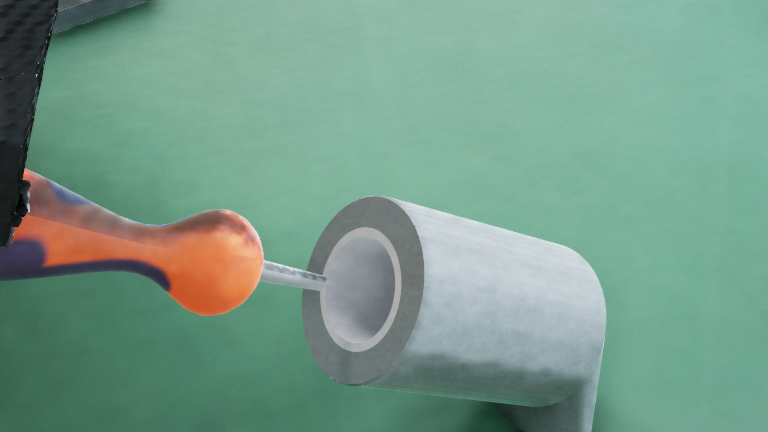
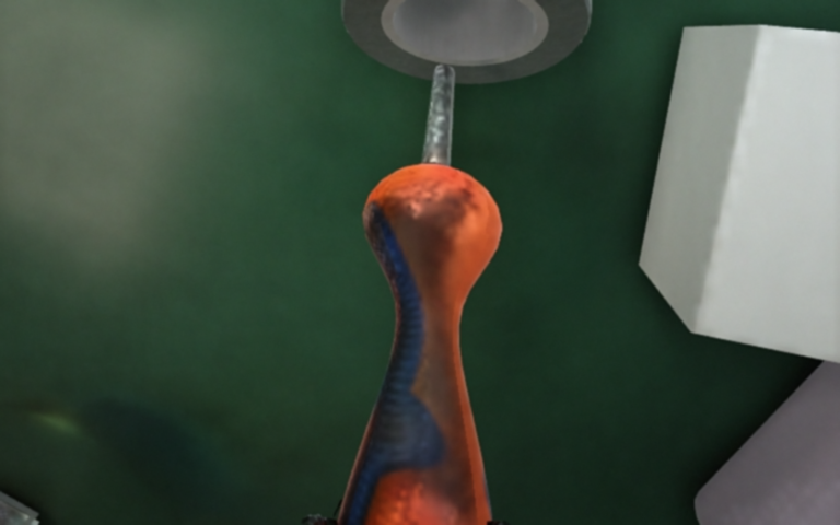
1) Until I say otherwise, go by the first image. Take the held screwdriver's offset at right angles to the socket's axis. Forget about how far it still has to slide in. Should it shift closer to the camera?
Yes
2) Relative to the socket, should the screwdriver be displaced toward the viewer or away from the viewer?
Toward the viewer
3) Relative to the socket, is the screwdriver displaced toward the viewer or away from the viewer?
Away from the viewer
